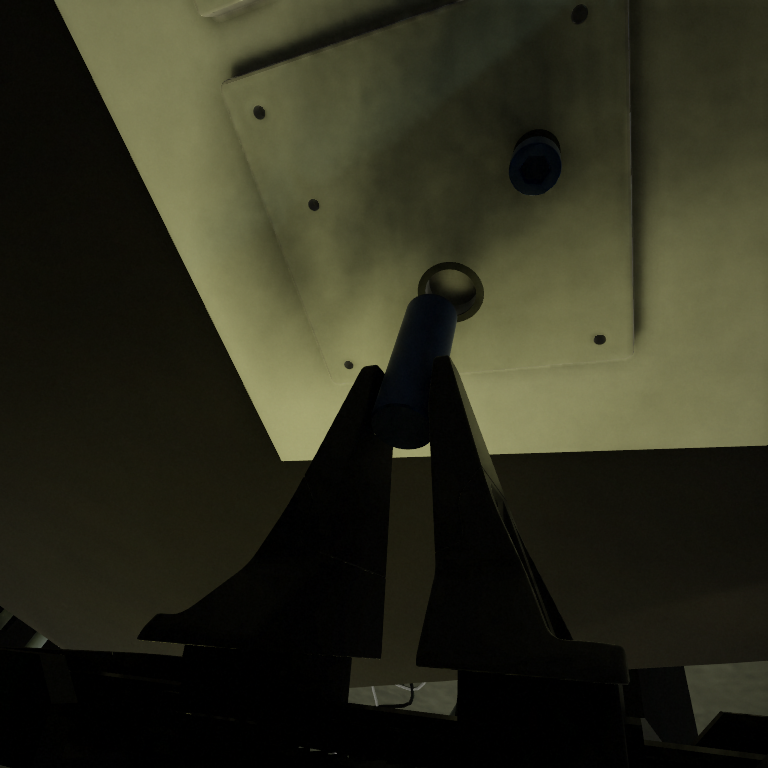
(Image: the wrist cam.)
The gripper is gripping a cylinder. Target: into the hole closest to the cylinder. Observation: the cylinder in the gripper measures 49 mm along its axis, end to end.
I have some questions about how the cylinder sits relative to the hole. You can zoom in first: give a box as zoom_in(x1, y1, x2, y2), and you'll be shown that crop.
zoom_in(300, 220, 570, 490)
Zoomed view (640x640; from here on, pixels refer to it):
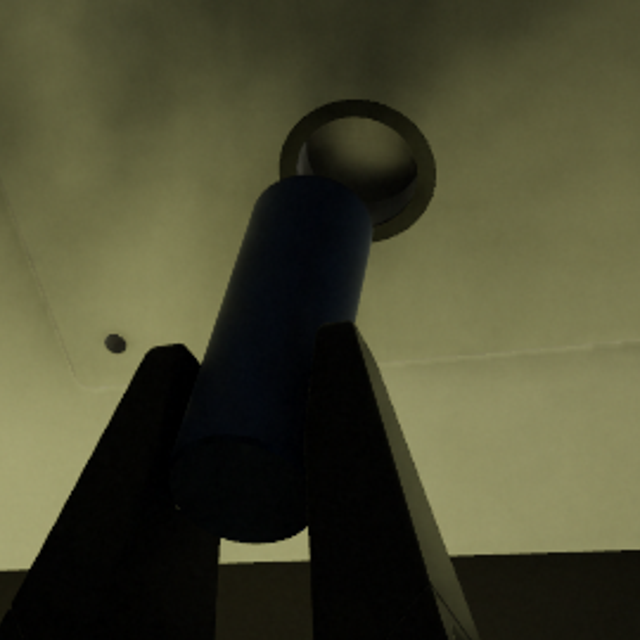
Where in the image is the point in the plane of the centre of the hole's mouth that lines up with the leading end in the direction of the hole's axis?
x=331, y=171
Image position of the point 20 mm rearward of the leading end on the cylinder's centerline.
x=287, y=319
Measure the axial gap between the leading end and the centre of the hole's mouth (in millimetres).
16
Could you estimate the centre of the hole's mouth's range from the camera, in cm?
17.9 cm
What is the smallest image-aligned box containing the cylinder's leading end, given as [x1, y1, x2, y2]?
[251, 172, 373, 274]
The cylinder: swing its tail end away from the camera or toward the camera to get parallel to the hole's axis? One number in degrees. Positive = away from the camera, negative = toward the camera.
-6
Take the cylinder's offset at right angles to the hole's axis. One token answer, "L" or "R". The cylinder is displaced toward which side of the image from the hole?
L
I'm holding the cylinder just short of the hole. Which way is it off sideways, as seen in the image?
Left.
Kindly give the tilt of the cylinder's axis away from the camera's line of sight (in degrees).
35
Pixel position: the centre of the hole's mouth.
x=356, y=174
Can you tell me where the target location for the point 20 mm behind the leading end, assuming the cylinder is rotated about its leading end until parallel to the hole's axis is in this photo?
x=283, y=304
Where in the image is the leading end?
x=312, y=225
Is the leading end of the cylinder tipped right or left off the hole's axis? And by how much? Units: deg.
3° left
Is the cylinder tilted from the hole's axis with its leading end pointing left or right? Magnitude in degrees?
3° left
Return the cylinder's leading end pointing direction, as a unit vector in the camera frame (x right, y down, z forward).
[0.22, -0.66, 0.72]
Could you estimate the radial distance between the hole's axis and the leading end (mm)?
4
